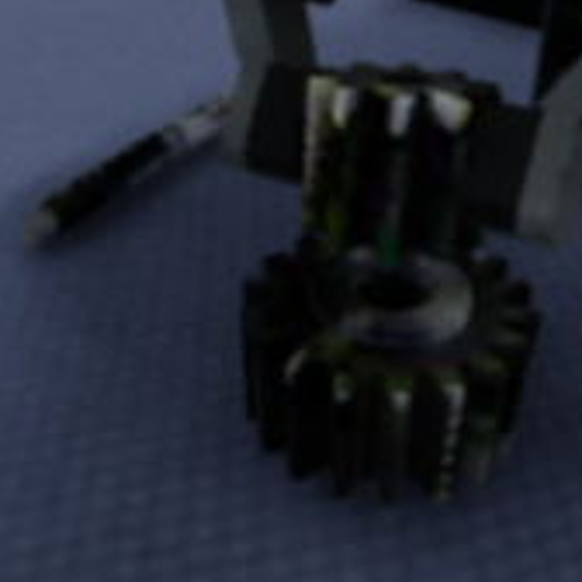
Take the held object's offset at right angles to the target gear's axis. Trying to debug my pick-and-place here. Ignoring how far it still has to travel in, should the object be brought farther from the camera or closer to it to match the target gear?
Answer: Closer
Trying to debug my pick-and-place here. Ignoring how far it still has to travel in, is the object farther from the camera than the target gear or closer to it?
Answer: Farther
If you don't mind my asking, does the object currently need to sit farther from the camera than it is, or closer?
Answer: closer
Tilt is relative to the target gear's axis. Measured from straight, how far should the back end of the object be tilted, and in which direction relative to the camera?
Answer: 9°, toward the camera
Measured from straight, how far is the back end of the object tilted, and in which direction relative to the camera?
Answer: 9°, away from the camera
